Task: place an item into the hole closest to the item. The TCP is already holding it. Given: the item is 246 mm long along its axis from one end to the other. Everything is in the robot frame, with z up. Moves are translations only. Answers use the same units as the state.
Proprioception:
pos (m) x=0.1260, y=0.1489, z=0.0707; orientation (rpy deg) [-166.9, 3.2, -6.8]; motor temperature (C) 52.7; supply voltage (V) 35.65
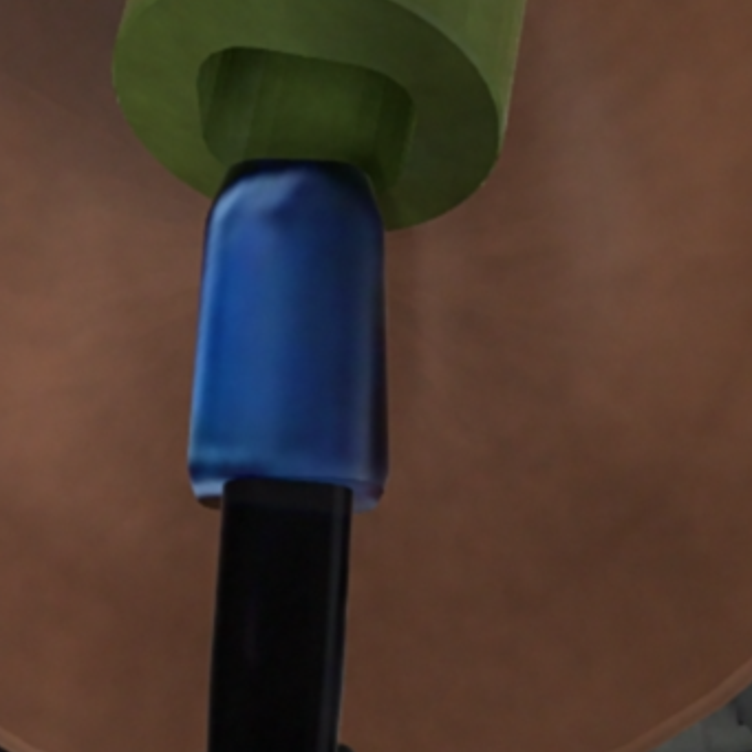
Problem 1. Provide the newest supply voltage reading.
35.65 V
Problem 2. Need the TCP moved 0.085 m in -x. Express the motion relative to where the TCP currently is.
x=-0.0850, y=0.0000, z=0.0000
